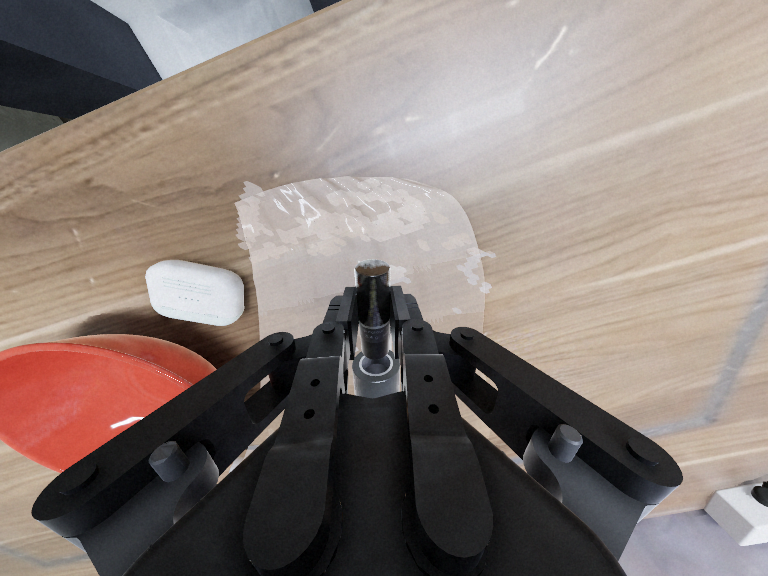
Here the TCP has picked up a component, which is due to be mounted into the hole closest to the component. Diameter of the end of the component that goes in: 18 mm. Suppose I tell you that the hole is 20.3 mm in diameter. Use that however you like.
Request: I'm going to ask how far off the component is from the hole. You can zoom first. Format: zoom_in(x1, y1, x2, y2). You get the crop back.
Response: zoom_in(300, 240, 480, 420)
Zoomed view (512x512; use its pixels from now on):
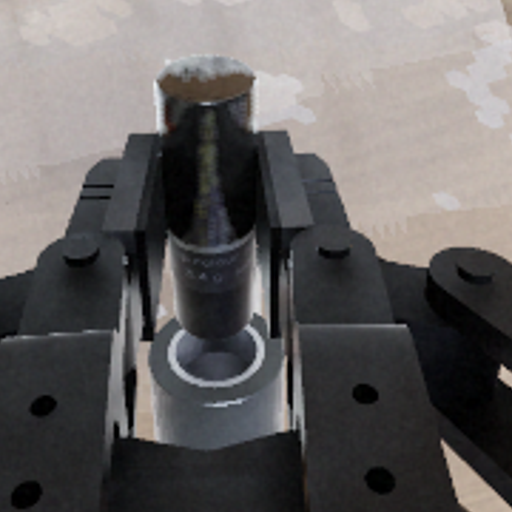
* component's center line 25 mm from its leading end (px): [211, 230]
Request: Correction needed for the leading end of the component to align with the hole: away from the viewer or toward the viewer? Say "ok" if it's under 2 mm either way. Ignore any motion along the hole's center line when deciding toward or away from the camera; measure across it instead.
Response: away
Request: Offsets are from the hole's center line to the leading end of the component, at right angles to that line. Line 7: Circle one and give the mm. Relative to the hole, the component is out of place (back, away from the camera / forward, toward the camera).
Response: Forward, toward the camera, 4.3 mm
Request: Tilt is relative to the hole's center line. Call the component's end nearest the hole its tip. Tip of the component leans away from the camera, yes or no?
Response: Yes
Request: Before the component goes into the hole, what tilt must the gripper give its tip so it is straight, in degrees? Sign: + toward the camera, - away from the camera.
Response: +9°
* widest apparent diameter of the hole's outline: 82 px
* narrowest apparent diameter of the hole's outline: 60 px
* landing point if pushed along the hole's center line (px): [216, 362]
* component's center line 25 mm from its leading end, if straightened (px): [211, 219]
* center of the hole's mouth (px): [216, 349]
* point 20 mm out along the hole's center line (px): [214, 284]
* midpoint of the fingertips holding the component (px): [210, 189]
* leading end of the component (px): [214, 311]
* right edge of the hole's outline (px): [257, 347]
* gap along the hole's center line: 15.9 mm
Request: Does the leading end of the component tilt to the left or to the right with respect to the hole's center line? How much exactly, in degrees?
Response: 0°
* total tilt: 9°
